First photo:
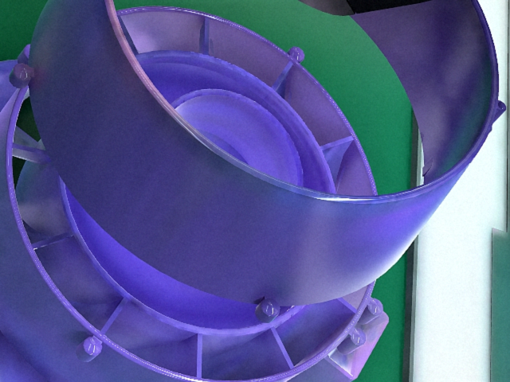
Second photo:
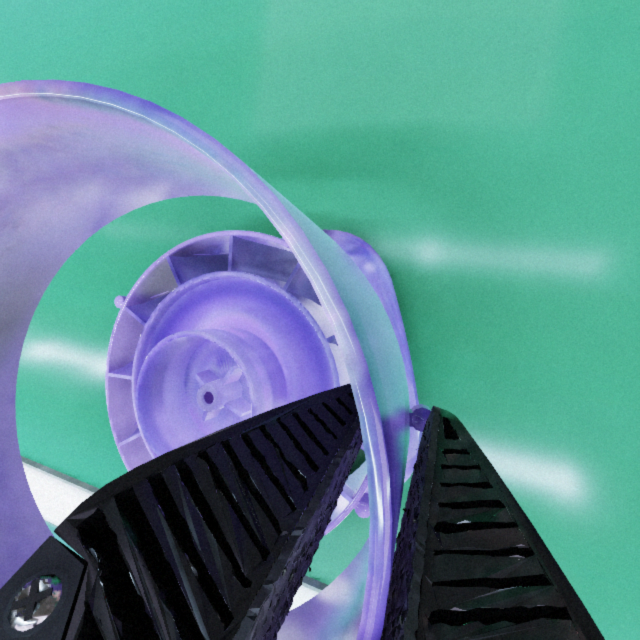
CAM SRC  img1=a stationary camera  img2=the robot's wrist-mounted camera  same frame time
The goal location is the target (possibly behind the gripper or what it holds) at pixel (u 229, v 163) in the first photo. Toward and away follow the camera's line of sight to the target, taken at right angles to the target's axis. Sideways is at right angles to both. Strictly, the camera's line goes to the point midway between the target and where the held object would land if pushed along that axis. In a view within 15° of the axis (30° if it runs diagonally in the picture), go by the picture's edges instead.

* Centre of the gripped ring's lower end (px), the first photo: (237, 112)
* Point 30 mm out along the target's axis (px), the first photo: (276, 120)
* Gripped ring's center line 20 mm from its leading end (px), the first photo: (265, 73)
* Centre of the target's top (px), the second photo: (190, 404)
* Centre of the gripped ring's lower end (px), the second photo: (183, 405)
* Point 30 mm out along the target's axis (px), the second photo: (108, 433)
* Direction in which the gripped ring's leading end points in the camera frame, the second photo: [0.20, 0.04, 0.98]
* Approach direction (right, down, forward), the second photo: [0.32, -0.01, 0.95]
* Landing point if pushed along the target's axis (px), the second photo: (214, 394)
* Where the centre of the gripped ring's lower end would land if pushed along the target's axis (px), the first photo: (216, 132)
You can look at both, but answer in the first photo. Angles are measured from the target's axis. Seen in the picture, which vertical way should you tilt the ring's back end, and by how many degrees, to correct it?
Down, 7°
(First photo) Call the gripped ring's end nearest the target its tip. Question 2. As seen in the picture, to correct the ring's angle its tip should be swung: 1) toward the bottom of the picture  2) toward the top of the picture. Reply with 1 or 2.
2
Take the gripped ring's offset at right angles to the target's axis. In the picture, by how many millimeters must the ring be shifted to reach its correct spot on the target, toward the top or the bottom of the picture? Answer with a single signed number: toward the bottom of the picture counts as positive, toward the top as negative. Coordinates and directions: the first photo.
+9 mm
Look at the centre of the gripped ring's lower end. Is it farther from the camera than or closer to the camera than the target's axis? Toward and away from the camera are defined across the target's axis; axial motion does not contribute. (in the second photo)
Closer
